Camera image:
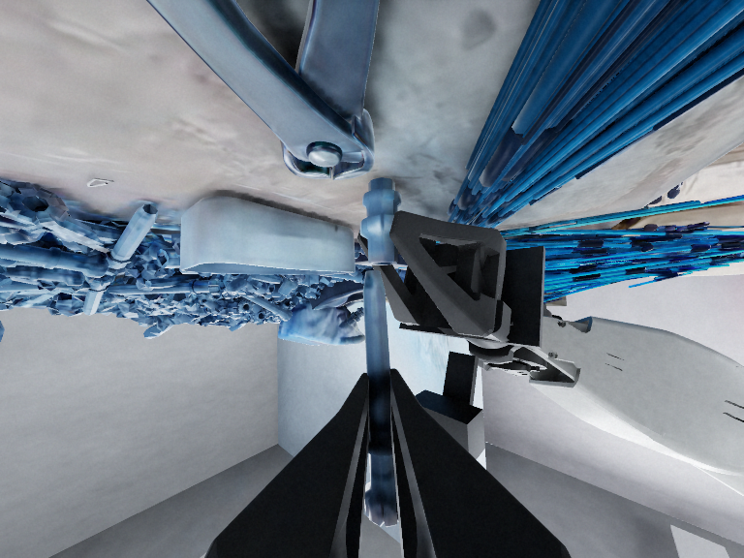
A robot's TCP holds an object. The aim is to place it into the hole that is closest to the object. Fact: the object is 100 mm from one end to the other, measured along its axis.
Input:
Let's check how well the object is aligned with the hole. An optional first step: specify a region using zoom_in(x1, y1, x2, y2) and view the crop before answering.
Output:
zoom_in(310, 240, 420, 350)
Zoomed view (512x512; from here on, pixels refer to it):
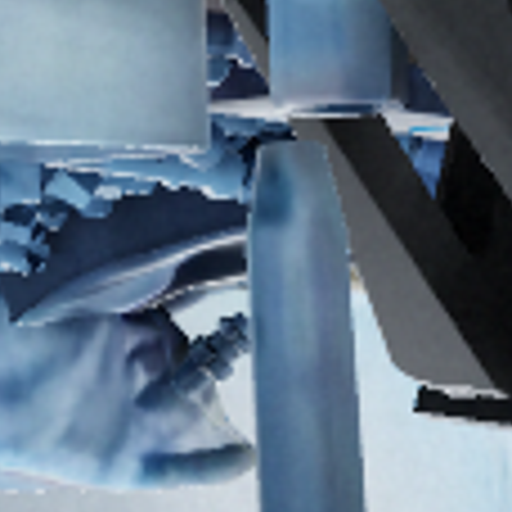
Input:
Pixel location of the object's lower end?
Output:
x=291, y=147
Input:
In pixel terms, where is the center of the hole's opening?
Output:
x=339, y=109
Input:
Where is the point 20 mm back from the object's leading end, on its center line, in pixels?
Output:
x=302, y=345
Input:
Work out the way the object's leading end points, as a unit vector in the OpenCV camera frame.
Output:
[-0.06, -0.99, 0.16]
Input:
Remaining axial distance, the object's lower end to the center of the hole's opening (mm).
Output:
5 mm
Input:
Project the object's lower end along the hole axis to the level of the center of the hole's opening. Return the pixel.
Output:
x=289, y=100
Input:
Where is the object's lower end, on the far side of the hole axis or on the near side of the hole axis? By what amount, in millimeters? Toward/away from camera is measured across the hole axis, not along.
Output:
Hard to tell from this view: probably between 19 mm to the near side and 0 mm. A closer look or another angle would help.
